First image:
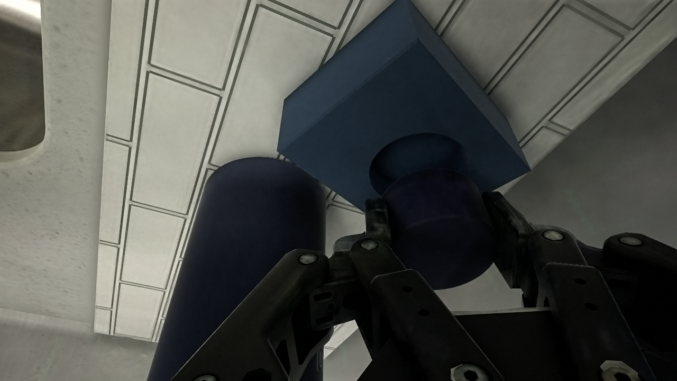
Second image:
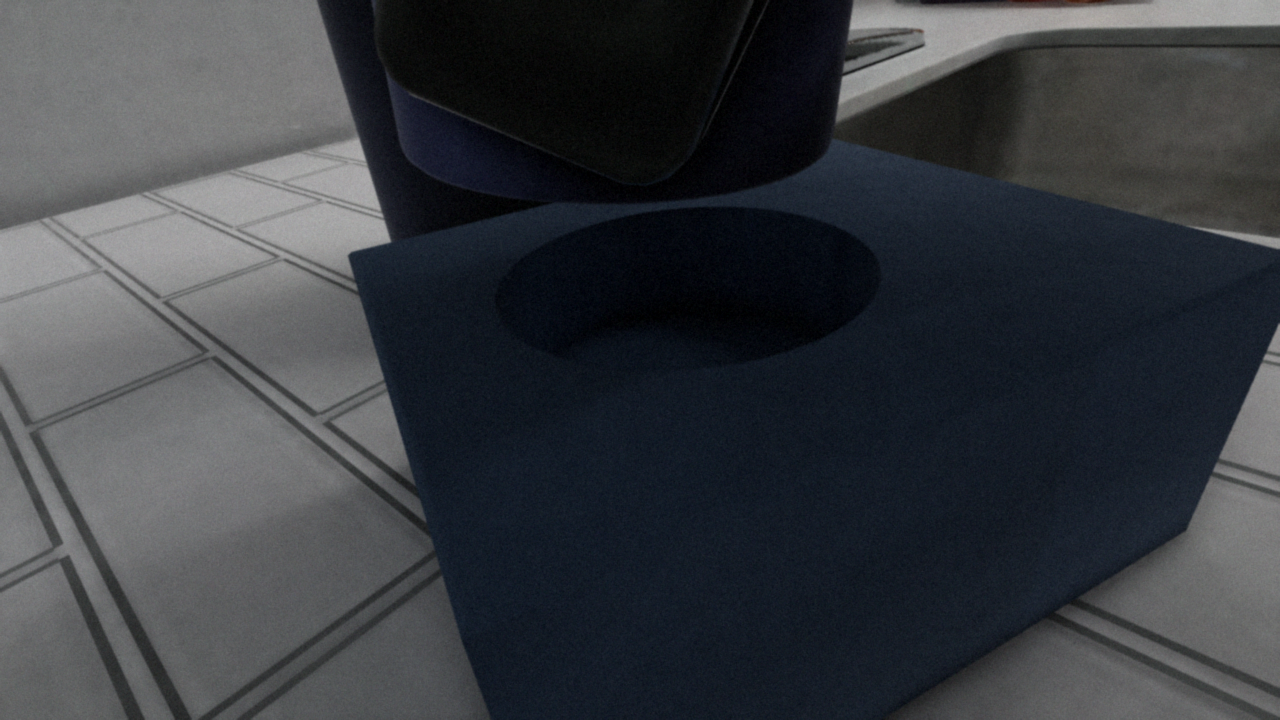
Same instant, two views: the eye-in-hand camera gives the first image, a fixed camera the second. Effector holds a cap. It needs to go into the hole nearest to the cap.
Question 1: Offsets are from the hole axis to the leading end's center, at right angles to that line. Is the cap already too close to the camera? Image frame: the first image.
No

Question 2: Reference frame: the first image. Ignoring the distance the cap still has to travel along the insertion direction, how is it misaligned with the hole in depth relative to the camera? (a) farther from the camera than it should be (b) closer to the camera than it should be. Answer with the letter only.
a

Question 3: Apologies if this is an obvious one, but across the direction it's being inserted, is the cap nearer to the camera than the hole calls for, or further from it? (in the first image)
further

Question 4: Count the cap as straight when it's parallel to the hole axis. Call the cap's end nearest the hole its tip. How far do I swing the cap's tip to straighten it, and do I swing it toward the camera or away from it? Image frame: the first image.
5°, toward the camera

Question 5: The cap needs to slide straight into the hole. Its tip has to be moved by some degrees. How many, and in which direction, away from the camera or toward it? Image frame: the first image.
5 degrees, toward the camera.

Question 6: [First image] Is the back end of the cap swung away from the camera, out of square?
No

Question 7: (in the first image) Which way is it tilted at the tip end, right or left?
left

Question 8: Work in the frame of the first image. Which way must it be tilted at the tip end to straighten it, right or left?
right

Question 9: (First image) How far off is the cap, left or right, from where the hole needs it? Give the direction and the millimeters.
1.0 mm right
